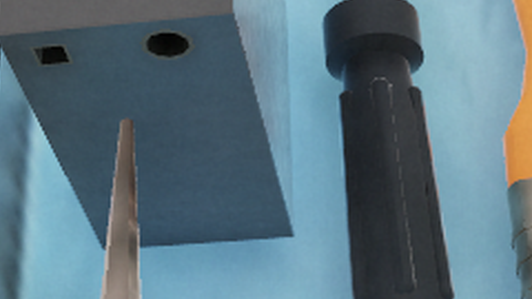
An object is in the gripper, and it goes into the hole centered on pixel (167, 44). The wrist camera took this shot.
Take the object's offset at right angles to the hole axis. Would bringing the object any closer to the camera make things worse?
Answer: No
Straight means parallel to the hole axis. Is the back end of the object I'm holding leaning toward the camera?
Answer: Yes.
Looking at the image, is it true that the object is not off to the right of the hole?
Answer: Yes
